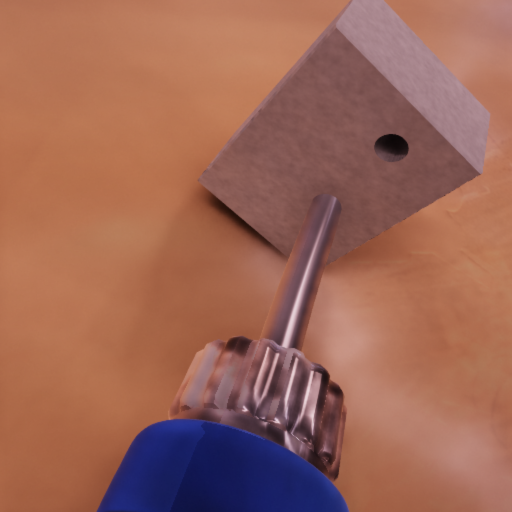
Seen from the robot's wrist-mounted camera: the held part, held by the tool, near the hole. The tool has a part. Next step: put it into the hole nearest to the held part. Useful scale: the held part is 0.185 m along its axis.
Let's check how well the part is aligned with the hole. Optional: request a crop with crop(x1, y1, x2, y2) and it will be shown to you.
crop(230, 90, 430, 290)
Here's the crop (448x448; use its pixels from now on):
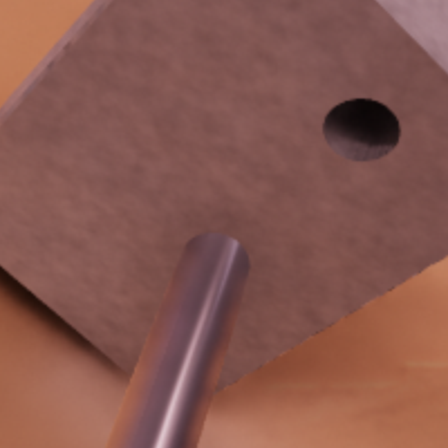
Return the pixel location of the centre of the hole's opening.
(361, 130)
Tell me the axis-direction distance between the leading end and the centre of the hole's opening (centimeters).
2.70 cm
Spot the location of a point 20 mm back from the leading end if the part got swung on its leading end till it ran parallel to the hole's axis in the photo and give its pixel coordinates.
(159, 381)
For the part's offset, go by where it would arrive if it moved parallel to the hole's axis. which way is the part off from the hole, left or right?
left
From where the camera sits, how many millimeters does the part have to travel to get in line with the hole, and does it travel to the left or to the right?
9.8 mm, to the right
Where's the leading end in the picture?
(215, 261)
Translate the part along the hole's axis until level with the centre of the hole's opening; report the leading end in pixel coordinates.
(274, 133)
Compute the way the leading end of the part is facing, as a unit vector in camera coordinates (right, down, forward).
[0.28, -0.65, 0.70]
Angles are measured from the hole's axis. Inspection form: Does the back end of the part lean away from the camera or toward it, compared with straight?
The back end leans 4° toward the camera.
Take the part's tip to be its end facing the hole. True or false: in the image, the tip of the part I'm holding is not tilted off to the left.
False
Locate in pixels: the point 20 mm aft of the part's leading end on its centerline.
(179, 378)
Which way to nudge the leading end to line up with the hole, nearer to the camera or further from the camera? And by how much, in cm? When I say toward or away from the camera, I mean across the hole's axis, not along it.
Nearer, 0.48 cm
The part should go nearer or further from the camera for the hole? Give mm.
Nearer, 4.8 mm.
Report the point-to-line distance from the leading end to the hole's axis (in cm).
1.09 cm
